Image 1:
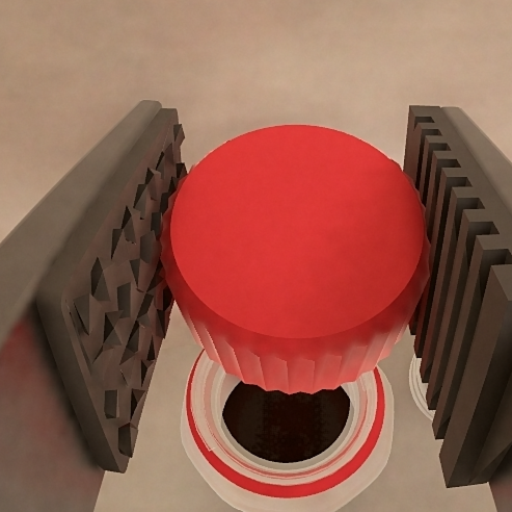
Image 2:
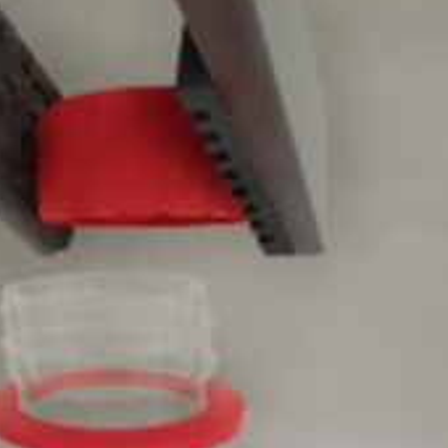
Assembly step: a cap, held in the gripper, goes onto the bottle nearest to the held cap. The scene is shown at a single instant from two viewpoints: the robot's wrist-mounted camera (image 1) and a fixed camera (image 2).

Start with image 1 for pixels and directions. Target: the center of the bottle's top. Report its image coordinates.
(284, 394)

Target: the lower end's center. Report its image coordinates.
(297, 285)

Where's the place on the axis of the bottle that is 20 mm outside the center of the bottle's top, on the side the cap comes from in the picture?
(281, 377)

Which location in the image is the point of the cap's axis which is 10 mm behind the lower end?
(297, 247)

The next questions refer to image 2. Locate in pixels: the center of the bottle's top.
(101, 286)

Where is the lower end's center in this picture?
(147, 221)

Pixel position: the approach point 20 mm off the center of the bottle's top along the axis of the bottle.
(89, 129)

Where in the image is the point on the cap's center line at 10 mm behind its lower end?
(145, 151)

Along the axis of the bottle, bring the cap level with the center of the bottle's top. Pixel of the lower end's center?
(151, 269)

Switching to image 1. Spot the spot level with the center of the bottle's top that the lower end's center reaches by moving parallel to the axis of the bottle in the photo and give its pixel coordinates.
(296, 298)

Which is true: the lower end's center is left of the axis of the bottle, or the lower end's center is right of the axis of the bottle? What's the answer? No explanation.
right

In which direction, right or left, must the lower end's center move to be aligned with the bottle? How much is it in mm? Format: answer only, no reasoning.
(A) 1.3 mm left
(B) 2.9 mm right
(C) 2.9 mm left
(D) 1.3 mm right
A

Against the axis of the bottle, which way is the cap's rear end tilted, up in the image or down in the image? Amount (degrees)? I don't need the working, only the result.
up, 9°

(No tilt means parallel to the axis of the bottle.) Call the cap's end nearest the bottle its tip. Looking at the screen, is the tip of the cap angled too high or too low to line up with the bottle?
Too low

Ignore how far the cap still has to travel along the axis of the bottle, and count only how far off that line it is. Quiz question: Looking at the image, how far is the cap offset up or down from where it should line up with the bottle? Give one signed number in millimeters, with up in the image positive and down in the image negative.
+13.9 mm

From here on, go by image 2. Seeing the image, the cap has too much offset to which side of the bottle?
The right

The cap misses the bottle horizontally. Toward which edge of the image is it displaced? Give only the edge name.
right
